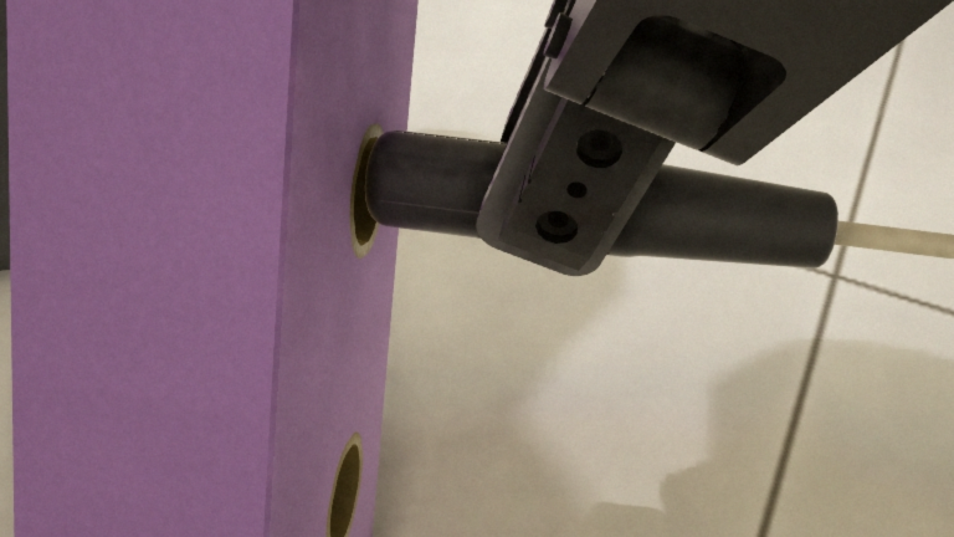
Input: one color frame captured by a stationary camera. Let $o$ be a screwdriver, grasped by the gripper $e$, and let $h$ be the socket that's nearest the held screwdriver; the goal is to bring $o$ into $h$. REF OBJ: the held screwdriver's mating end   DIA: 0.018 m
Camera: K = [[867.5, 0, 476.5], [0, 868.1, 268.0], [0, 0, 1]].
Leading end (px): (373,175)
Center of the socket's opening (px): (369,191)
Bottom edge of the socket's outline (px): (363,246)
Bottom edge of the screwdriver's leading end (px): (368,219)
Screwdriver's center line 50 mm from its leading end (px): (644,209)
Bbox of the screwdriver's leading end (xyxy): [360, 132, 384, 219]
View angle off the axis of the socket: 76°
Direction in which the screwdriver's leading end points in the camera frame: [-0.98, -0.13, 0.12]
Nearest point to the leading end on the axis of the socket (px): (373,191)
